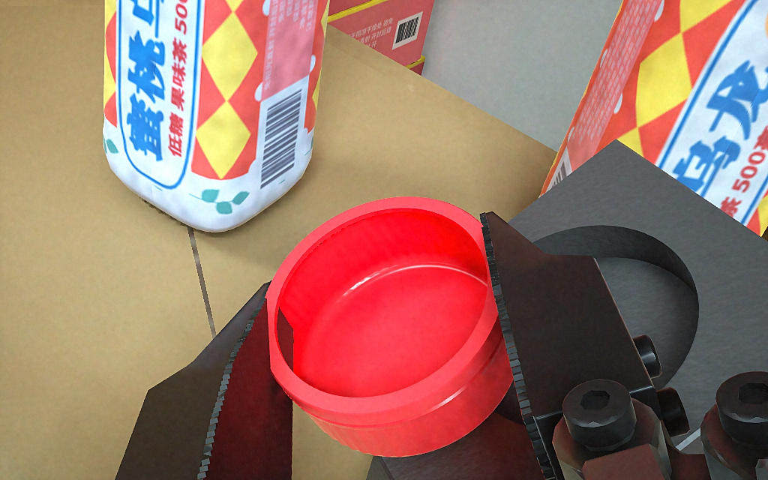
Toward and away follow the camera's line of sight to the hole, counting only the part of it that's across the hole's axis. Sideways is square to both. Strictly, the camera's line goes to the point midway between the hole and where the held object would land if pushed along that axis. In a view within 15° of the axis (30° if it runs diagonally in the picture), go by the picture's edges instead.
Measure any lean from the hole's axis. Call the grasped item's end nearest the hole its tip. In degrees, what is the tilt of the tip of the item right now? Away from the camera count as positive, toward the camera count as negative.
+7°

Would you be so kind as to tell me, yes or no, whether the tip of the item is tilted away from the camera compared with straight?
Yes

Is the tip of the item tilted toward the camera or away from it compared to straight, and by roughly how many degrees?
Away from the camera, 7°

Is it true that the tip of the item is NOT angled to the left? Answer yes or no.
no

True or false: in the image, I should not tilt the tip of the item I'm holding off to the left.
True

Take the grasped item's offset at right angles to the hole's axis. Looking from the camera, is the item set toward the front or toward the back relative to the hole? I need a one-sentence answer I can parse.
It is set toward the front.

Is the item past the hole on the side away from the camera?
No

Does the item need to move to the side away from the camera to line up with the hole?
Yes

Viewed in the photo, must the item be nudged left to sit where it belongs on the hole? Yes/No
No

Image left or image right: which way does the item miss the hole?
Image left
